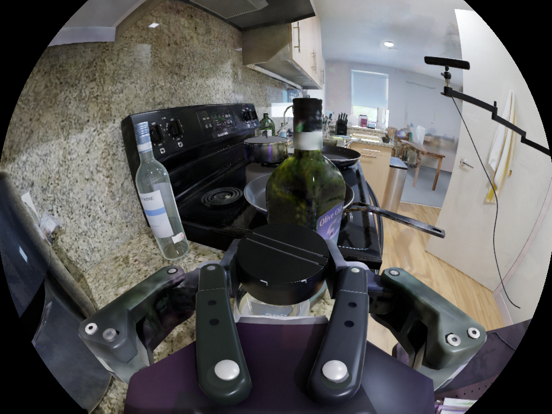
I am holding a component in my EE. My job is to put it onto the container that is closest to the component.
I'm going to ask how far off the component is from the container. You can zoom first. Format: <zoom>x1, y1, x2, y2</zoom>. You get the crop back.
<zoom>190, 200, 360, 370</zoom>
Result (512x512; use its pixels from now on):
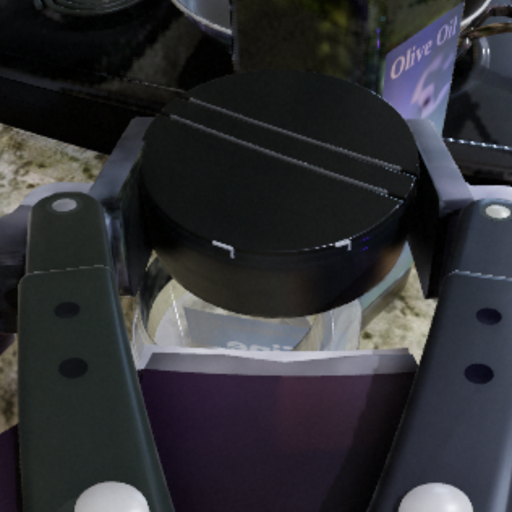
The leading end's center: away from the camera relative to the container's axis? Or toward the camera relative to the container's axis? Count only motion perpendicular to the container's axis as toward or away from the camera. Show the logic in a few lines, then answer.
Leading end at (278, 213), container at (228, 292)
Gap along the axis ≈ 35.7 mm
Pushed straight on, it lands at (279, 303)
Its miss has a component of 14.0 px toward the camera
Scale that way ≈ 3.07 px/mm
Offset = 14.0 / 3.07 = 4.6 mm
Answer: Toward
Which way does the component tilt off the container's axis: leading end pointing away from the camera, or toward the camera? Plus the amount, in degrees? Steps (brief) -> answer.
If it were straight, the component would be seen about 42° from end-on
It's seen about 44° from end-on
Its upper end leans 44 - 42 = 2° away from the camera, so its leading end points toward the camera
Answer: 2° toward
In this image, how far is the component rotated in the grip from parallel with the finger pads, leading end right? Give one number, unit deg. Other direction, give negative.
0
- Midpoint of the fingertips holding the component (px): (281, 156)
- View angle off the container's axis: 35°
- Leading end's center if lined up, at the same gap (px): (217, 201)
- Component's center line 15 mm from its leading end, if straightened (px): (278, 162)
